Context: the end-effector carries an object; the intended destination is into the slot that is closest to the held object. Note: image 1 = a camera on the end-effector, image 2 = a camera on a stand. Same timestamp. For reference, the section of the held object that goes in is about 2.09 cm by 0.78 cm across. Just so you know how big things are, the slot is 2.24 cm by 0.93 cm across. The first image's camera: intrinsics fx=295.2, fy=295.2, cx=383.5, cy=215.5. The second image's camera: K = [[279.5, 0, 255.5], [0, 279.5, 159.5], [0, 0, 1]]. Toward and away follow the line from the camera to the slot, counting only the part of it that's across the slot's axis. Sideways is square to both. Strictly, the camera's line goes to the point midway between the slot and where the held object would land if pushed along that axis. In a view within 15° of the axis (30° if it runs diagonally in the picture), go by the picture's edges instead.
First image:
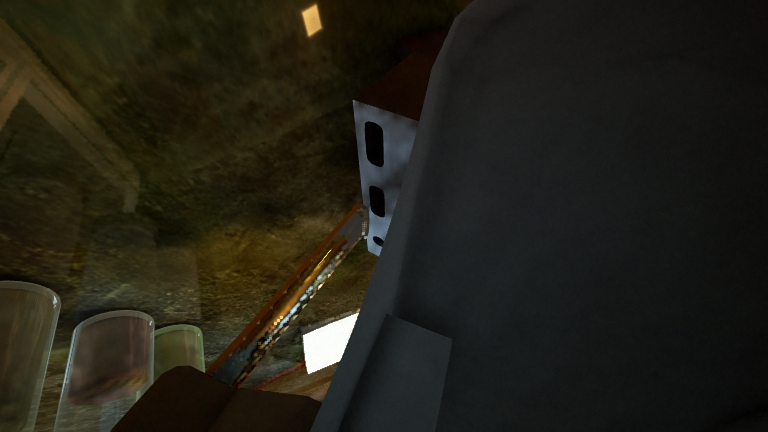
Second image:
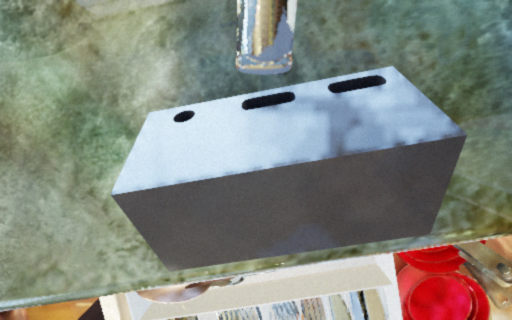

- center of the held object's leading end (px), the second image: (263, 71)
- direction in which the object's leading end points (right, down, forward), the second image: [-0.03, 0.69, 0.72]
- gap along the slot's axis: 12.5 mm
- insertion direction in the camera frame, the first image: [0.53, -0.66, 0.53]
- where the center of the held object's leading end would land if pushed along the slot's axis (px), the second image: (268, 100)
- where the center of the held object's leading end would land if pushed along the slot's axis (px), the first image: (377, 202)
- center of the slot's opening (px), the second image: (268, 100)
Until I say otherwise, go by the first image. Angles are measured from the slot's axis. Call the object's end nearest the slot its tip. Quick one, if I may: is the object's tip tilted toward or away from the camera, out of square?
Away
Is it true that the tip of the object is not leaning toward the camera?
Yes
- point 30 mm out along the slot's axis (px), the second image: (254, 22)
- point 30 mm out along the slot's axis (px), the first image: (341, 243)
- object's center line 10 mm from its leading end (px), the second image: (265, 45)
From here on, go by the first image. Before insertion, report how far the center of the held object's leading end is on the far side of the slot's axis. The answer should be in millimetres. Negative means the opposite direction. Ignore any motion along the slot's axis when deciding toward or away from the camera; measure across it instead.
-0.3
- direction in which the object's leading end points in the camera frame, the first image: [0.43, -0.55, 0.72]
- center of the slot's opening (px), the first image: (377, 202)
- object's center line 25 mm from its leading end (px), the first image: (336, 250)
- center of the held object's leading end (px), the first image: (363, 218)
